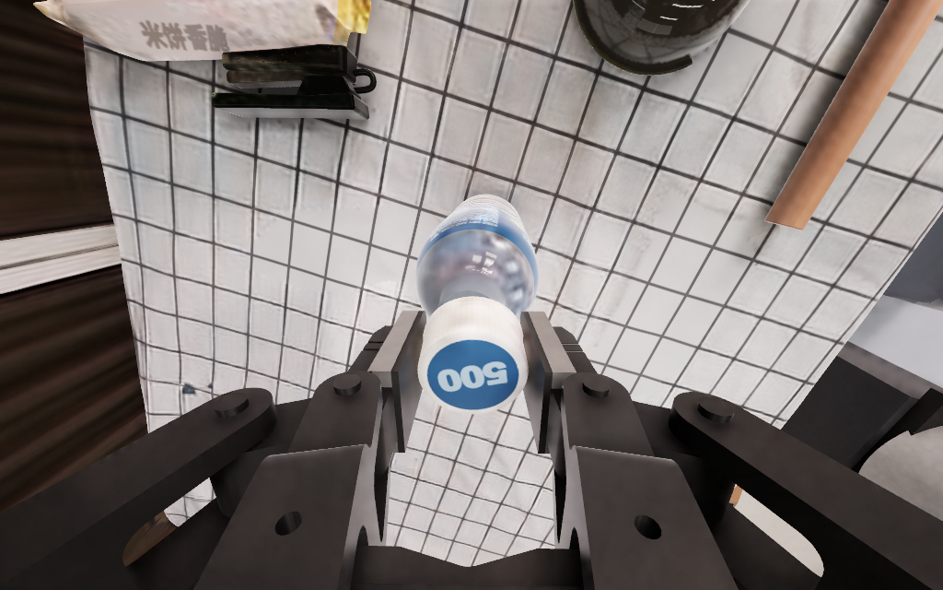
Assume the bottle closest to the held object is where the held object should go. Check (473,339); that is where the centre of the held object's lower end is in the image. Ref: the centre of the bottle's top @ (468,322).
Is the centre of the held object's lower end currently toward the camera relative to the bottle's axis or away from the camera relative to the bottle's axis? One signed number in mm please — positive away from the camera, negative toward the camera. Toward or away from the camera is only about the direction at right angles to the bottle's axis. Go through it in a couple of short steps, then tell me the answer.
Leading end at (473,339), bottle at (468,322)
Gap along the axis ≈ 18.4 mm
Pushed straight on, it lands at (476,315)
Its miss has a component of 8.4 px toward the camera
Scale that way ≈ 2.46 px/mm
Offset = 8.4 / 2.46 = 3.4 mm
=> -3.4

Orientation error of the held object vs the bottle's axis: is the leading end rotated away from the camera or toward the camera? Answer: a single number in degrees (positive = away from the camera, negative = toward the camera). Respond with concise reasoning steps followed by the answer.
Leading end at (473,339)
10 mm back along its center line: (472,360)
If it were straight, that would be at (470,356)
The difference has a component of 3.5 px away from the camera
At about 3.0 px/mm, that's 3.5 / 3.0 = 1.2 mm
Its tail end leans asin(1.2 / 10) = 7° that way, so its leading end points toward the camera
=> -7
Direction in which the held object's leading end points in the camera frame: [0.01, -0.47, 0.88]
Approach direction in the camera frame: [0.07, -0.36, 0.93]
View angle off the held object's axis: 36°
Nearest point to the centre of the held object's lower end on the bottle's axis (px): (463,347)
